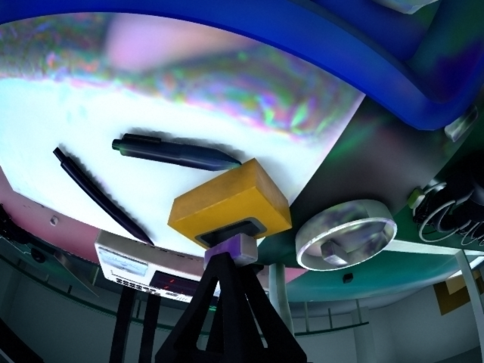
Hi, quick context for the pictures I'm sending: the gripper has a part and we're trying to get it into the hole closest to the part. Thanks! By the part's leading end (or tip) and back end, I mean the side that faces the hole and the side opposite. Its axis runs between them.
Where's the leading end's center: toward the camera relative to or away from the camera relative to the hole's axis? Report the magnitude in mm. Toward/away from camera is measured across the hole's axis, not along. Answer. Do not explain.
8.6 mm away

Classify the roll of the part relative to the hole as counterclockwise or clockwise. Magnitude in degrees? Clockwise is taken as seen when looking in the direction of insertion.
11° counterclockwise

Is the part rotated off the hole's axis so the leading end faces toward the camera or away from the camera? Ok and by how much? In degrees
1° toward

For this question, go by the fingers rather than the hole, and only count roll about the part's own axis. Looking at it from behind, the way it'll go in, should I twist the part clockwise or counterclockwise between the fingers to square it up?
clockwise

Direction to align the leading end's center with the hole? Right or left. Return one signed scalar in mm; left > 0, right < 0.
+0.4

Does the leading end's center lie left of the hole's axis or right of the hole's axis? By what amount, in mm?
0.4 mm right

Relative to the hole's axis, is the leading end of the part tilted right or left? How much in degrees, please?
3° left
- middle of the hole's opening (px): (229, 234)
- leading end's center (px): (229, 244)
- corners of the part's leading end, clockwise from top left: (204, 249), (241, 230), (257, 237), (219, 255)
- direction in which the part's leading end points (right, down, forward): [-0.03, -0.72, 0.69]
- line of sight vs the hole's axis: 59°
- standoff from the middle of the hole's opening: 2.3 mm
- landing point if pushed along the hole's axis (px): (229, 241)
